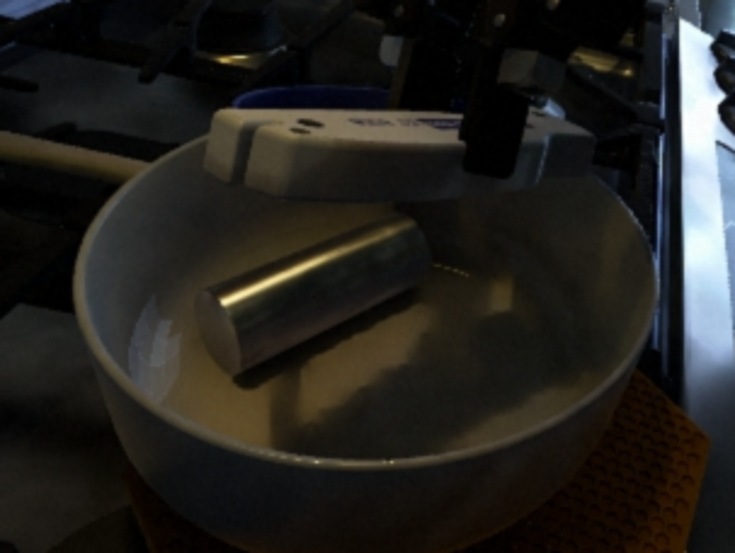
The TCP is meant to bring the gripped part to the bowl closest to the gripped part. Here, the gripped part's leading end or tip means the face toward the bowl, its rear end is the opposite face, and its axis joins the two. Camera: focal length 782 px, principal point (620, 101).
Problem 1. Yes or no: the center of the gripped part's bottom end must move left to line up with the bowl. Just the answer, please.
Yes
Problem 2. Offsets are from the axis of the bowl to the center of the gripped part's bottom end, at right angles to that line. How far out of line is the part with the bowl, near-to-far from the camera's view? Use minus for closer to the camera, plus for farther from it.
+8.0 mm
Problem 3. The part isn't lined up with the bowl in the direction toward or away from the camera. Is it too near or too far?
Too far
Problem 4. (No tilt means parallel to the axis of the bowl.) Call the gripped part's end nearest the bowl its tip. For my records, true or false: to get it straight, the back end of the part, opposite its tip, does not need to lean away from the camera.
True
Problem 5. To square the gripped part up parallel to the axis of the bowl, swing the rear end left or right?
Left
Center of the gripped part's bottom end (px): (415, 163)
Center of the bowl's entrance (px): (398, 235)
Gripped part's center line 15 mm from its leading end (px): (425, 120)
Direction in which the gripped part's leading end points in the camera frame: [-0.26, 0.96, 0.13]
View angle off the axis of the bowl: 53 degrees
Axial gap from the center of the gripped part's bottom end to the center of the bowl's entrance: 23.1 mm
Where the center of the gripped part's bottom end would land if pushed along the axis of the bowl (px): (409, 221)
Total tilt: 18 degrees
